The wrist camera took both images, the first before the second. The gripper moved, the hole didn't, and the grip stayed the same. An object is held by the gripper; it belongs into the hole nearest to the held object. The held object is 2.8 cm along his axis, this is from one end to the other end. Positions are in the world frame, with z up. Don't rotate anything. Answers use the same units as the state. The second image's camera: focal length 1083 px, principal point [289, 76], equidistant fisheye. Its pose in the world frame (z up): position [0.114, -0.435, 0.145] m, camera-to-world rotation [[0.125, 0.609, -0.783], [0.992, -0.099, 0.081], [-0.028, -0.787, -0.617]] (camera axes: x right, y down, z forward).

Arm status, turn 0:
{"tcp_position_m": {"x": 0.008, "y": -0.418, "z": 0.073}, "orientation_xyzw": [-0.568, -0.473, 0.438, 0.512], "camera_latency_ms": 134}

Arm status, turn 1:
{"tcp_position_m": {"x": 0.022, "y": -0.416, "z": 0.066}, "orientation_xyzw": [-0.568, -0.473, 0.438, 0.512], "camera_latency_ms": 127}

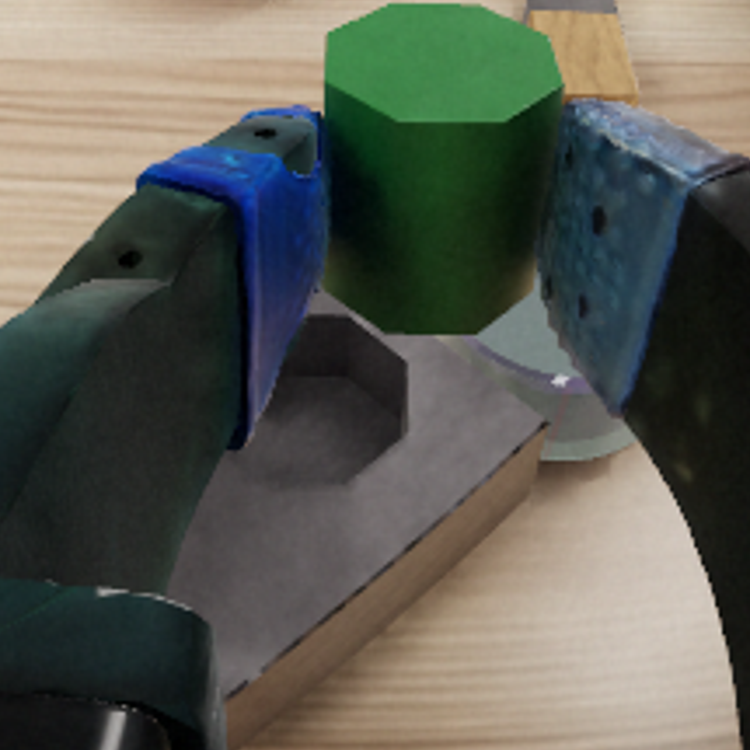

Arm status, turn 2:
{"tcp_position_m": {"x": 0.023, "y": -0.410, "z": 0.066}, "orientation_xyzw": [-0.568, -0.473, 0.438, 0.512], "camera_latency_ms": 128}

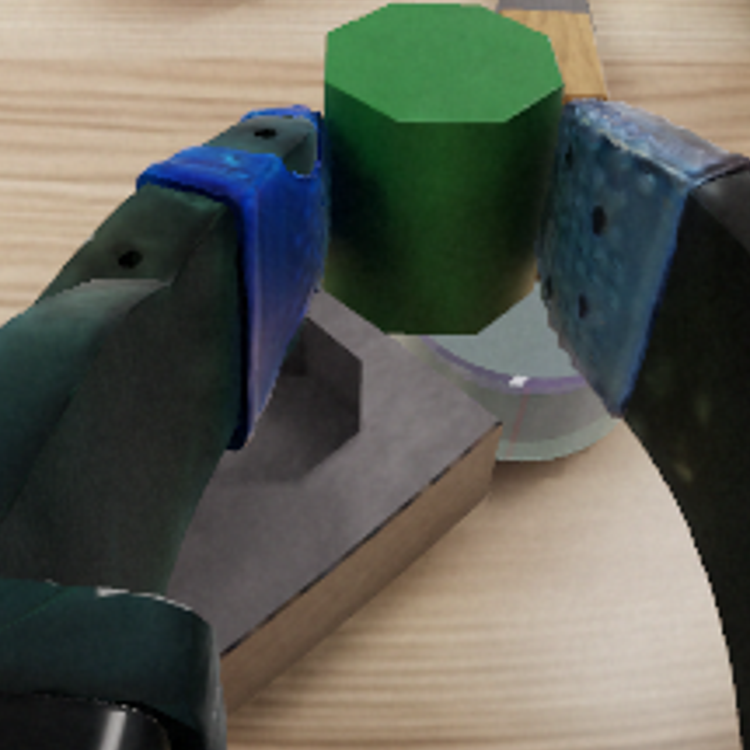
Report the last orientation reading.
[-0.568, -0.473, 0.438, 0.512]
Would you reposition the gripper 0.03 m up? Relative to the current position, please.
{"x": 0.000, "y": 0.000, "z": 0.030}
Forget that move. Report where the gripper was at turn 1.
{"x": 0.022, "y": -0.416, "z": 0.066}
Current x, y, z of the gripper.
{"x": 0.023, "y": -0.410, "z": 0.066}
